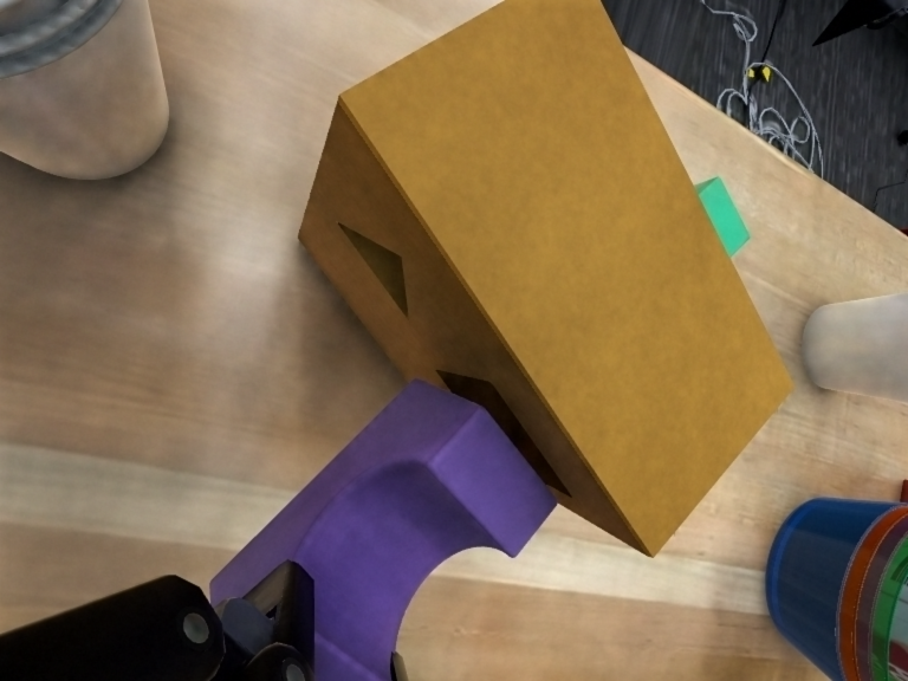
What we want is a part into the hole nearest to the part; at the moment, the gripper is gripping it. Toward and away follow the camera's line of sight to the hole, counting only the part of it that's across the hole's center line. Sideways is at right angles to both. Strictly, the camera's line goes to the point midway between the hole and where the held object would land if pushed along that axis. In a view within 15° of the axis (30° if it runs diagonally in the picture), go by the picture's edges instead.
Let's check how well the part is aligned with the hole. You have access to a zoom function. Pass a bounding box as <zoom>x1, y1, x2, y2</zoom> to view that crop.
<zoom>190, 260, 610, 680</zoom>
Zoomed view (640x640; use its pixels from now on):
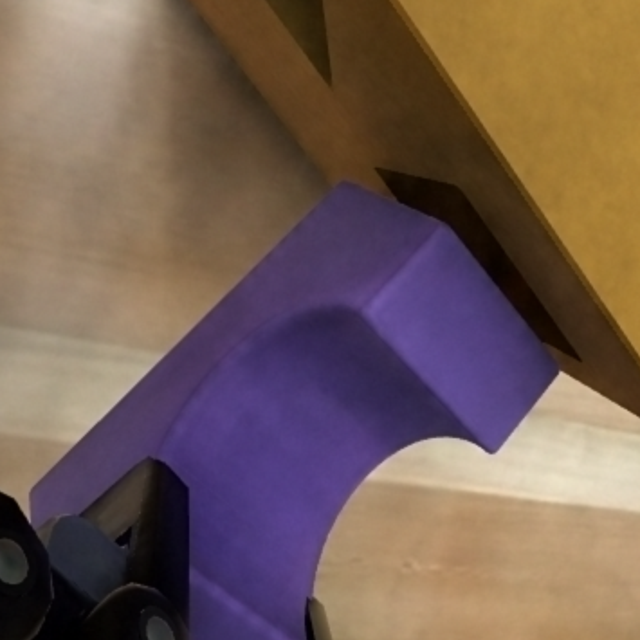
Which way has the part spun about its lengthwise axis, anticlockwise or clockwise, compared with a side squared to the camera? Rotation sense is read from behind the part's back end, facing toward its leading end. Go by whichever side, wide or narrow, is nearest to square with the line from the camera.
Clockwise
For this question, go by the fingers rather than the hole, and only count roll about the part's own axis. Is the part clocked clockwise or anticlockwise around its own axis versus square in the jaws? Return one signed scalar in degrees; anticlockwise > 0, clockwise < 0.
-9
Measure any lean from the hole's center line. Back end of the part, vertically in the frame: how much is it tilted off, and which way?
5°, down
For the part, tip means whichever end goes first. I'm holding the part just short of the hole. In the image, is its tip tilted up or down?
Up
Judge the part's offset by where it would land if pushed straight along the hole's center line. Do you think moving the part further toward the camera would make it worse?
Yes
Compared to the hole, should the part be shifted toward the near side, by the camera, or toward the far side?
Toward the far side, 3 mm.
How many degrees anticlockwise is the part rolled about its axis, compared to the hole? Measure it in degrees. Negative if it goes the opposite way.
-8
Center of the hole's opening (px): [467, 254]
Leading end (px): [446, 265]
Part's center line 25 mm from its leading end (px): [351, 371]
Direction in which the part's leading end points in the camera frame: [0.68, -0.68, 0.29]
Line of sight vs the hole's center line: 77°
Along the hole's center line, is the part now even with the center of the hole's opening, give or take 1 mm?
No
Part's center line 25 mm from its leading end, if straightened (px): [342, 362]
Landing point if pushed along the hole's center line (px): [466, 247]
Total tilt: 5°
